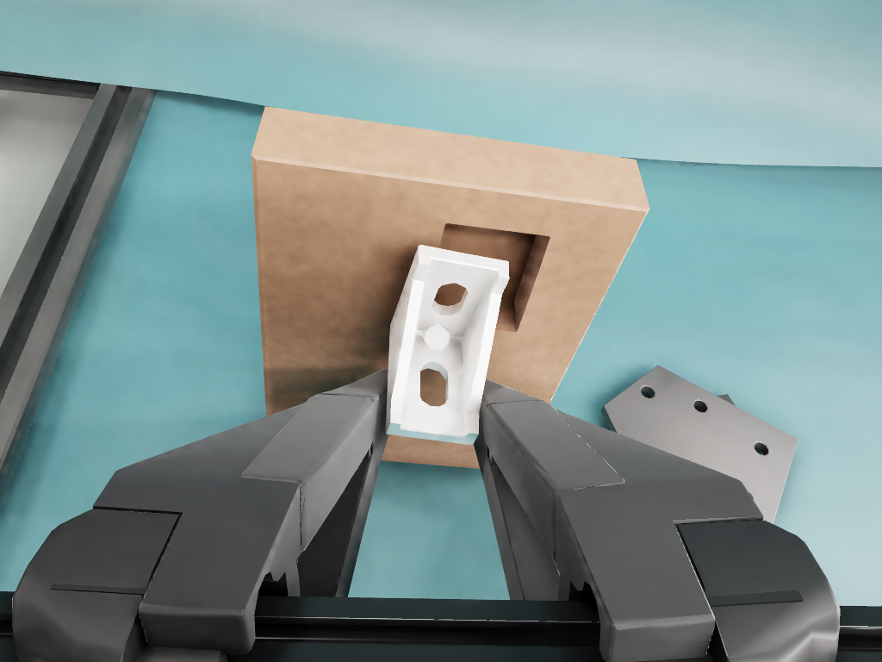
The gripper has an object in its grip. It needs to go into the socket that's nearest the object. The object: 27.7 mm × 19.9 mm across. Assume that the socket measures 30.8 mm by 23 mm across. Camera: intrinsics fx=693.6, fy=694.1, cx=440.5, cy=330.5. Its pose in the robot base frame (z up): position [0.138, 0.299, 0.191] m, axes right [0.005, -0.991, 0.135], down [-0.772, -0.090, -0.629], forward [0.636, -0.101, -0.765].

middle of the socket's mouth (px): (482,282)
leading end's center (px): (447,295)
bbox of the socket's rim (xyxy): [420, 222, 553, 332]
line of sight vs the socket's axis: 47°
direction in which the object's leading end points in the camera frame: [0.01, -0.81, 0.59]
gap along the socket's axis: 3.1 mm
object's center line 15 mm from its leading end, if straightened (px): (447,350)
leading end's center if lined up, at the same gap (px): (482,292)
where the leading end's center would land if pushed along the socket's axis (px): (447,284)
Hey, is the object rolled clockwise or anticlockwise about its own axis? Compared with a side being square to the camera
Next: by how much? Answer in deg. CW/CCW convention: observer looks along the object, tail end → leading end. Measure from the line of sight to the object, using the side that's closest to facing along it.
14° clockwise
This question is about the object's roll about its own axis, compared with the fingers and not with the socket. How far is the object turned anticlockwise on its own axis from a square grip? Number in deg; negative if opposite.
-13
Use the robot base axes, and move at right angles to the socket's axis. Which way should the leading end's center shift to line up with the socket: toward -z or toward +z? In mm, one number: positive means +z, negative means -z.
1.8
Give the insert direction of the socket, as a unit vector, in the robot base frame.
[1.00, 0.00, 0.00]
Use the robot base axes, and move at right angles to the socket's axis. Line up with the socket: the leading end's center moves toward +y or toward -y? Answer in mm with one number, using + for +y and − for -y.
-7.5
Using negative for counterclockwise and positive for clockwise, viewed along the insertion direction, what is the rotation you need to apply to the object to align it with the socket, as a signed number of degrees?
-5°
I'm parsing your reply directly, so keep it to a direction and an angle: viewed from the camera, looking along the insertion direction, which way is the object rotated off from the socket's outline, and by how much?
clockwise 5°
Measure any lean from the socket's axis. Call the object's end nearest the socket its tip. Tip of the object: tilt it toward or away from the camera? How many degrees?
Away, 3°
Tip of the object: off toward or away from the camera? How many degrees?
Toward, 3°
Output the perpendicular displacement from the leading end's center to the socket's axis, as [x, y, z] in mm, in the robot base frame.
[0.0, -7.5, 1.8]
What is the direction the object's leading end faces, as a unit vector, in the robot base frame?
[1.00, 0.00, 0.06]
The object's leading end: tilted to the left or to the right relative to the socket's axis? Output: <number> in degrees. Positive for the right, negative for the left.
1
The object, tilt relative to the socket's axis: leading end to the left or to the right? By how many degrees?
1° right
